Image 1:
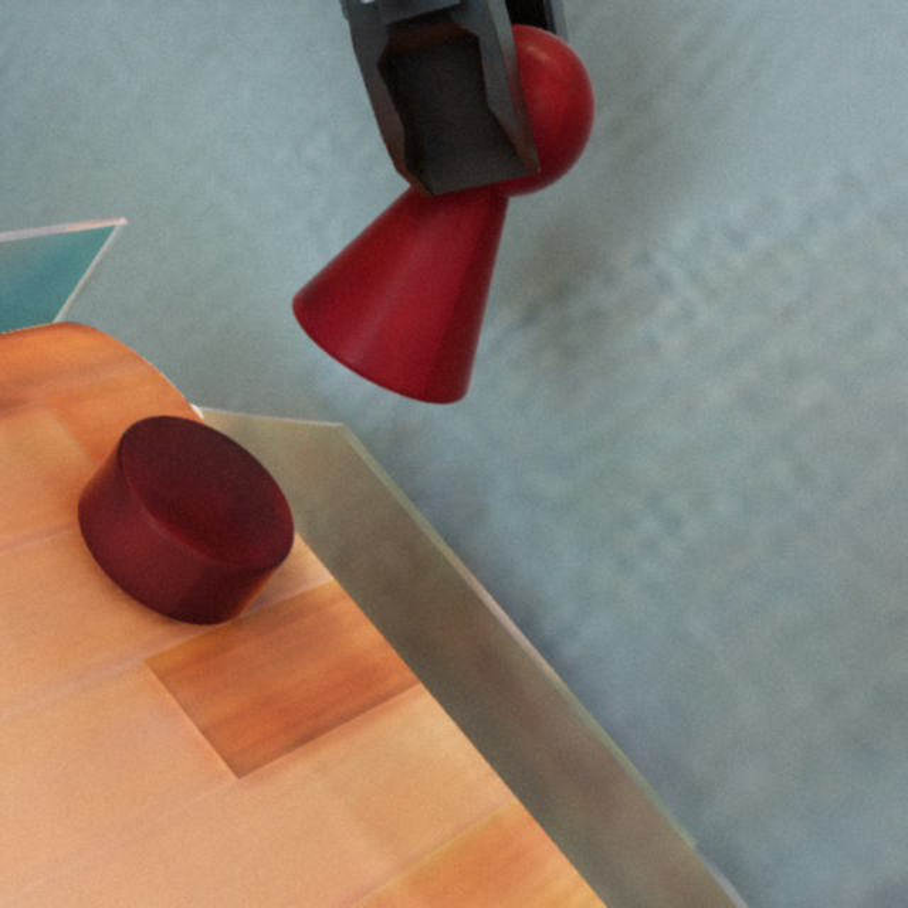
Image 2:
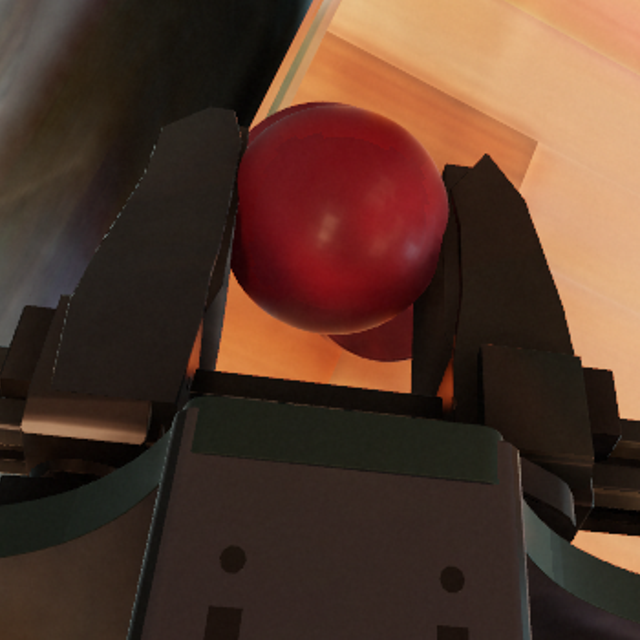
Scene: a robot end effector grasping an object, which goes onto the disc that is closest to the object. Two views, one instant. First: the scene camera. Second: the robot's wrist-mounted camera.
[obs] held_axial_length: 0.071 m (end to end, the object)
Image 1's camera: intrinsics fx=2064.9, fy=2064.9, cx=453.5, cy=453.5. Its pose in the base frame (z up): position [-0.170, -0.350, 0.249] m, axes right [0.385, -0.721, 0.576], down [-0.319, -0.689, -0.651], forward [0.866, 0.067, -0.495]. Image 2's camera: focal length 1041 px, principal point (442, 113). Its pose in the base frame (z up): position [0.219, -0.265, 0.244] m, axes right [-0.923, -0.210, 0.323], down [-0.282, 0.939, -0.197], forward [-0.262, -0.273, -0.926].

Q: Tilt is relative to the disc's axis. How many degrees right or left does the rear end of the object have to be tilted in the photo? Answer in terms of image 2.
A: 10° right.

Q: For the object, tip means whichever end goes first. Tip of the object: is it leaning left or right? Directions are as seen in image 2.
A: Right.

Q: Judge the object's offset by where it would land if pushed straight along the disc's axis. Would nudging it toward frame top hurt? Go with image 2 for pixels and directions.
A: Yes

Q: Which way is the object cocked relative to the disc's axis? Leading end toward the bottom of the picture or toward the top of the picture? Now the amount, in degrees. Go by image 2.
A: 9° up

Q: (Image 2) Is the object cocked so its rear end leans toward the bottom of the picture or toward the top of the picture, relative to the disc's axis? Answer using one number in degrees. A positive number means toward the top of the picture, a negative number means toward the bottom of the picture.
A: -9
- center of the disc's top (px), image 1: (210, 490)
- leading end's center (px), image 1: (378, 349)
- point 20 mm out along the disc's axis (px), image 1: (264, 422)
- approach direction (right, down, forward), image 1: [-0.58, 0.65, 0.50]
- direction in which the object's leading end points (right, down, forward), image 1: [-0.48, 0.81, 0.35]
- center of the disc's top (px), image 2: (391, 270)
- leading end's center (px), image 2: (322, 205)
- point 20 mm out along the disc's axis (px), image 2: (418, 264)
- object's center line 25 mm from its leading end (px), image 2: (328, 210)
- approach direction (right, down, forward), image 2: [-0.32, 0.20, 0.93]
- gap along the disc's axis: 34.6 mm
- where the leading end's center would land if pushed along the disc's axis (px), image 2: (288, 223)
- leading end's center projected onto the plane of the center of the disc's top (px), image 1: (284, 463)

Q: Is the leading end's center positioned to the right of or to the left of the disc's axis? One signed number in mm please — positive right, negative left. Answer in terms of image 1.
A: 8.1

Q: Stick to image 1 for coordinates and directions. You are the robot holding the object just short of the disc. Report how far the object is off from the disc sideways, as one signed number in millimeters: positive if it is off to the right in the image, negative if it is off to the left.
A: +8.1 mm

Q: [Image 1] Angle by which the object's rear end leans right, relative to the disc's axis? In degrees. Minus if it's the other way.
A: -9
